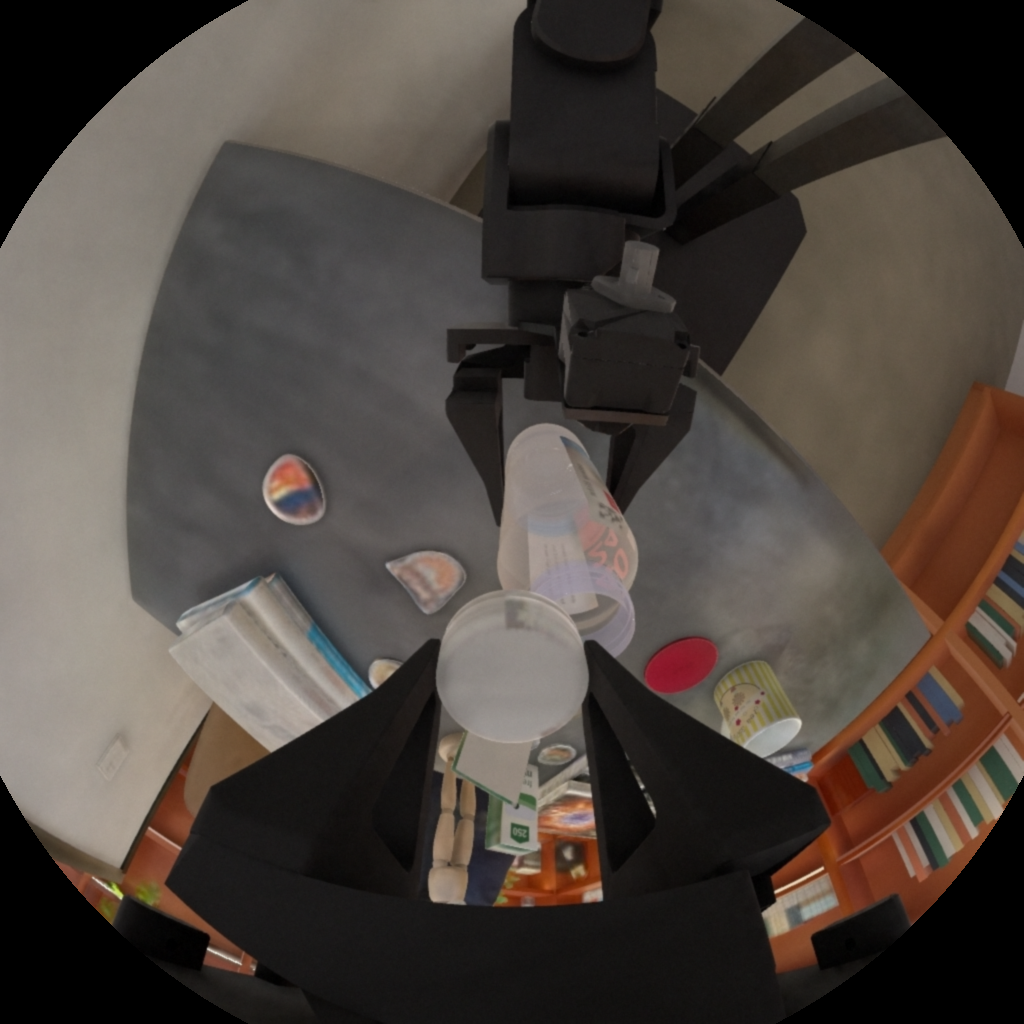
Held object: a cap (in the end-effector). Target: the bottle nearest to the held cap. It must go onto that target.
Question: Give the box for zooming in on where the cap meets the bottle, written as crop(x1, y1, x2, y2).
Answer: crop(240, 410, 700, 870)
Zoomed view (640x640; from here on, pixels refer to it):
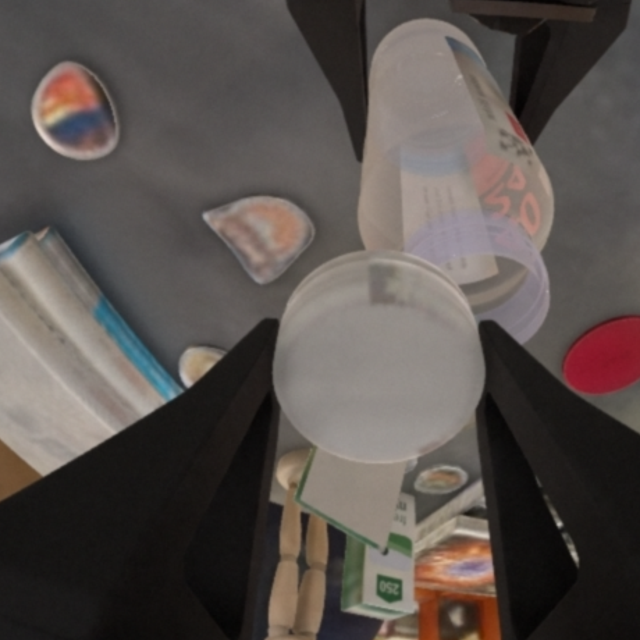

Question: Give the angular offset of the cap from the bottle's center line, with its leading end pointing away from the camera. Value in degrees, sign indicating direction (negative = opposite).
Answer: 17

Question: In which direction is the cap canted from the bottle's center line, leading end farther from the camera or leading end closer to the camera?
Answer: Farther

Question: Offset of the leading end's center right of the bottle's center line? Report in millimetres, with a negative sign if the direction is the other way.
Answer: -22.2

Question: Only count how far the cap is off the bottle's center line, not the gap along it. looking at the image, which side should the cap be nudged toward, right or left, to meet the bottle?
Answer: right

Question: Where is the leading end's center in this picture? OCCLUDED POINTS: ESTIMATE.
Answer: [378, 338]

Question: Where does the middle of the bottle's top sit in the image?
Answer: [476, 312]

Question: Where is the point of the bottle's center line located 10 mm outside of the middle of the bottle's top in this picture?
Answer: [482, 342]

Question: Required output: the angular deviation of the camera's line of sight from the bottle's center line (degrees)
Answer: 43

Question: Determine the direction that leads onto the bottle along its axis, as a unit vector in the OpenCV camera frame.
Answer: [0.02, -0.41, 0.91]

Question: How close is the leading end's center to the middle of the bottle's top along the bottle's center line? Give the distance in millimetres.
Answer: 8.0 mm

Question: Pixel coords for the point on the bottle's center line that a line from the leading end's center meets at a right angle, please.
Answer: [480, 336]

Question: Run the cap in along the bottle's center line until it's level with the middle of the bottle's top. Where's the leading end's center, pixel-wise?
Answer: [378, 314]

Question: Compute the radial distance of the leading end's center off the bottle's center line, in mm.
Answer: 22.3
